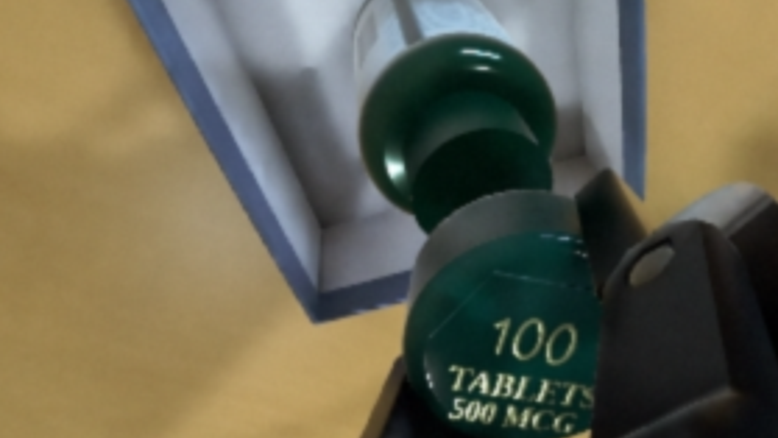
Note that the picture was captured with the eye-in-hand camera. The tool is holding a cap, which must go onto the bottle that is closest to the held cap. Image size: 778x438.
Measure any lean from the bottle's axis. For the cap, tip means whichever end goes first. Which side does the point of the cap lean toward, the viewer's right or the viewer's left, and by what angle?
The viewer's right, 5°
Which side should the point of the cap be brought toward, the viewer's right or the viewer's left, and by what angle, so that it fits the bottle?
The viewer's left, 5°
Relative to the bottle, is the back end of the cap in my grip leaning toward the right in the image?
No
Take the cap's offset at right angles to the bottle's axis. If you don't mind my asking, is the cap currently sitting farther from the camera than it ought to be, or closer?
farther
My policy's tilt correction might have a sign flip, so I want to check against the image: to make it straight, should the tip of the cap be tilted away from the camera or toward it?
The tip should be tilted toward the camera.
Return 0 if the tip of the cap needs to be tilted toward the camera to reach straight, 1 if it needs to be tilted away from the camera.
0
